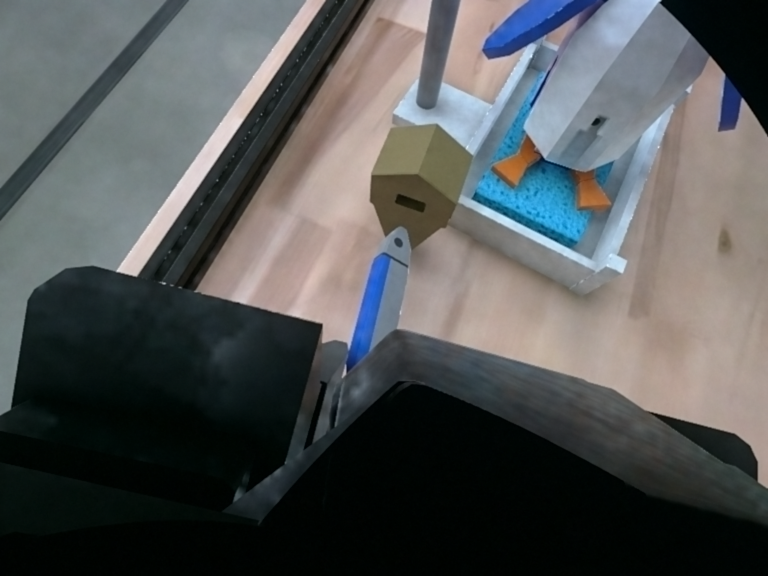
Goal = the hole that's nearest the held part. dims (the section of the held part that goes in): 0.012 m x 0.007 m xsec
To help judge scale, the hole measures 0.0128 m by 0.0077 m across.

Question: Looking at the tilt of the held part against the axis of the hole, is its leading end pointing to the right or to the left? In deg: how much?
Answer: 6° left
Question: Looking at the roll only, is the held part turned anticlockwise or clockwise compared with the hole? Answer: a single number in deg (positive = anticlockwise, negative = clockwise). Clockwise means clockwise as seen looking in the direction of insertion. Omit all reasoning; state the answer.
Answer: -27
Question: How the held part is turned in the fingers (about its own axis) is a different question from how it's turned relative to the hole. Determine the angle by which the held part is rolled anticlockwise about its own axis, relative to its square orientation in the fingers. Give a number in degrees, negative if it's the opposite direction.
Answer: -22
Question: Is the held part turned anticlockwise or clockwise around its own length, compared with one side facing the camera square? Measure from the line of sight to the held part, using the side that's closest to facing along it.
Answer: clockwise
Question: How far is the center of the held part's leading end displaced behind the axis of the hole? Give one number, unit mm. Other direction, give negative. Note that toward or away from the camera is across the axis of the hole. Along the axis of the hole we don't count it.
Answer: -5.7
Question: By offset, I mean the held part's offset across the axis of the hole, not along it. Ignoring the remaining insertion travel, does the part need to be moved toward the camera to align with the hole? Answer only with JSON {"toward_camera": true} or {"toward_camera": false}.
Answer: {"toward_camera": false}
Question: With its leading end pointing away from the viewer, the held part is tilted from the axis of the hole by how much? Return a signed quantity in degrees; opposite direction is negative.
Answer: 12
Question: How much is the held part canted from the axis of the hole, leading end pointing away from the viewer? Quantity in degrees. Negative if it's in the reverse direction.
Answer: 12
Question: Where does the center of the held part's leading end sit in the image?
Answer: [399, 230]
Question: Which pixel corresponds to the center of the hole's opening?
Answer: [410, 203]
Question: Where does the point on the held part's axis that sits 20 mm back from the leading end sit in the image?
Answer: [388, 274]
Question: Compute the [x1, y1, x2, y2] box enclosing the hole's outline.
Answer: [394, 192, 426, 213]
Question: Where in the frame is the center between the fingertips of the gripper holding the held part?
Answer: [368, 371]
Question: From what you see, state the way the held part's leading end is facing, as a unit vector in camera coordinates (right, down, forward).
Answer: [0.20, -0.85, 0.50]
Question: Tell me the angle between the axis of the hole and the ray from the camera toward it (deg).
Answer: 58
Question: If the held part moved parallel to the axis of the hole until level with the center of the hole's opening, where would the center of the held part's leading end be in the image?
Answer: [412, 195]
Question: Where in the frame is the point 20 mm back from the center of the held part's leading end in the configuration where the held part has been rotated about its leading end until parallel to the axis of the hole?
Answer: [381, 277]
